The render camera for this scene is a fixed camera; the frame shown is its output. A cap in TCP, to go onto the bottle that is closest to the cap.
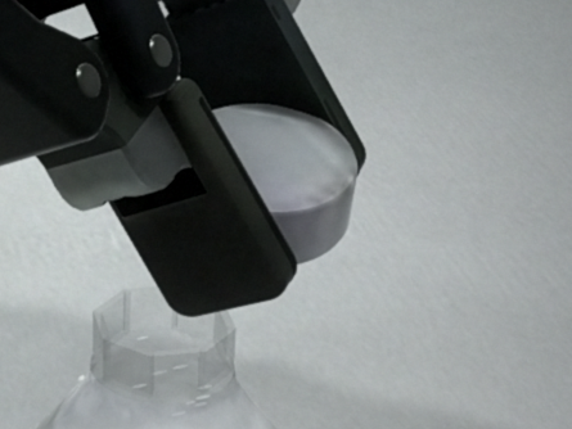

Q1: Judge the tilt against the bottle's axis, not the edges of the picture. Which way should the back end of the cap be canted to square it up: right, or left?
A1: It should be canted left.
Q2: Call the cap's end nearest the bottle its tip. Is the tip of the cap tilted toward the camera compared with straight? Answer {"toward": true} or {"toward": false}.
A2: {"toward": false}
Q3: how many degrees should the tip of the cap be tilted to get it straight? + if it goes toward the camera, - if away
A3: +11°
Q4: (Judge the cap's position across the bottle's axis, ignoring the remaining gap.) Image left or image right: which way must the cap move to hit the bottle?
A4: Image left
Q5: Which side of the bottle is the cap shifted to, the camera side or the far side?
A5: The far side, 3 mm.
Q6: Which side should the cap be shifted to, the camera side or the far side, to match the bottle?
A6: The camera side, 3 mm.
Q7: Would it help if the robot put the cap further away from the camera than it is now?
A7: No
